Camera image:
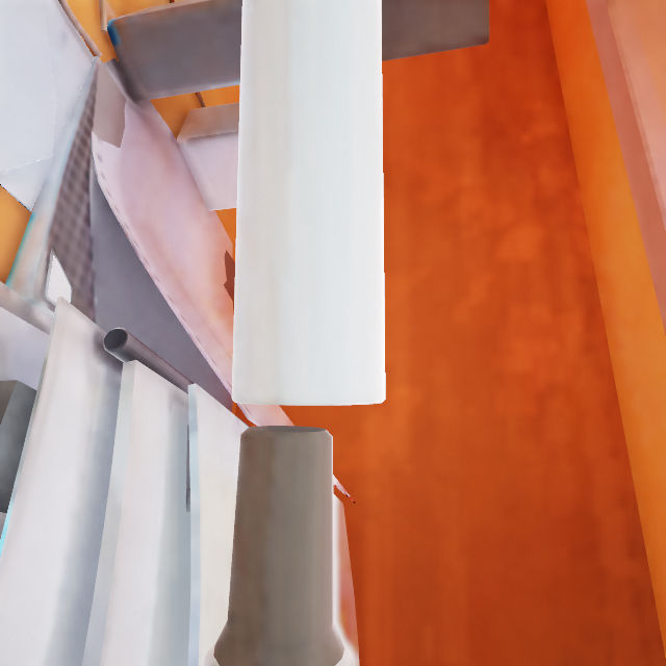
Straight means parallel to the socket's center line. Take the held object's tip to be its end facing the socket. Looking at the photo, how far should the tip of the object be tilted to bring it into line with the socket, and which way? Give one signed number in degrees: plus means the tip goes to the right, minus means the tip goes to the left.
-2°
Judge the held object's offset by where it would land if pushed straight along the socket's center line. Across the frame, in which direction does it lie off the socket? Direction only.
left
